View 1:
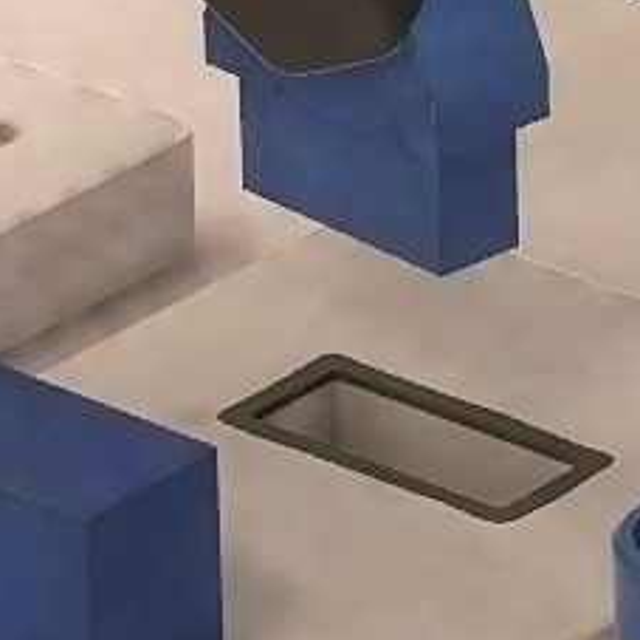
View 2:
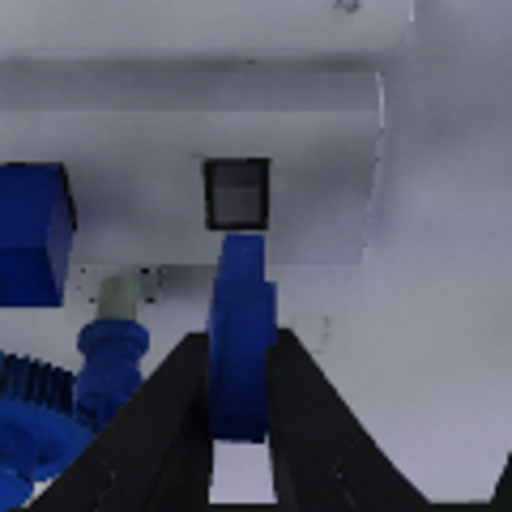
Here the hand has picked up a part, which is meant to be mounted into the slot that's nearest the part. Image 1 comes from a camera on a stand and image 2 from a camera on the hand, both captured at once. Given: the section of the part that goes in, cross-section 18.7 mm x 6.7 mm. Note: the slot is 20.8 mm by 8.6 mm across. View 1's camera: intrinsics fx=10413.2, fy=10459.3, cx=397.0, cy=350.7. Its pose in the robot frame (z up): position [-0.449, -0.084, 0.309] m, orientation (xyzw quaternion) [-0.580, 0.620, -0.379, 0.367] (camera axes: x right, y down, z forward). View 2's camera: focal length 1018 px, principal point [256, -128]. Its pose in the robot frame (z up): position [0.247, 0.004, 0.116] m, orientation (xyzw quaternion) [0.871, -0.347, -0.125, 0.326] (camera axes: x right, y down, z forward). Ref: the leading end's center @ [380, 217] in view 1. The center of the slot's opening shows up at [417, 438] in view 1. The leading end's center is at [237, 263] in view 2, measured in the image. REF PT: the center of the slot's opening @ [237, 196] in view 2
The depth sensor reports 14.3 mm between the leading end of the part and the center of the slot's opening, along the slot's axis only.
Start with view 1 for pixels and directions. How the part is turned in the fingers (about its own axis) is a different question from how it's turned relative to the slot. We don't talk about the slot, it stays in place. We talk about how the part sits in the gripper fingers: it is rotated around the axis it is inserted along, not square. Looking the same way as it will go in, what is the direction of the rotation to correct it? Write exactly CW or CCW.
CCW
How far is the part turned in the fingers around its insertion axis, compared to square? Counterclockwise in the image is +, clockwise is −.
-11°
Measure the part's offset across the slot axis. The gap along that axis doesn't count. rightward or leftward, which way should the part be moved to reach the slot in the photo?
rightward
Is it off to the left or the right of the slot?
left
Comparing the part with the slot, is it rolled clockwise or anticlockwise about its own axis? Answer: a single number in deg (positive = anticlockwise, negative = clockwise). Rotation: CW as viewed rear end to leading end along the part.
-8
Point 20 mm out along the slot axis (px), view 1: [412, 147]
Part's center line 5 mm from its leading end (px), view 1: [378, 144]
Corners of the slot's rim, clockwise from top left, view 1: [246, 415], [335, 367], [589, 460], [501, 510]
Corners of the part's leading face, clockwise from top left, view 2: [224, 232], [264, 235], [249, 292], [212, 290]
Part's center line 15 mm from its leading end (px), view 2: [237, 353]
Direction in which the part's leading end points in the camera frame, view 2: [-0.01, -0.64, 0.77]
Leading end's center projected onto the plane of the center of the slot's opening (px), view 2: [237, 188]
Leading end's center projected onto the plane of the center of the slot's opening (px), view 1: [383, 424]
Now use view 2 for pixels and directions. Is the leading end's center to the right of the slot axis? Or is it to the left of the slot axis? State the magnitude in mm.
0.1 mm right
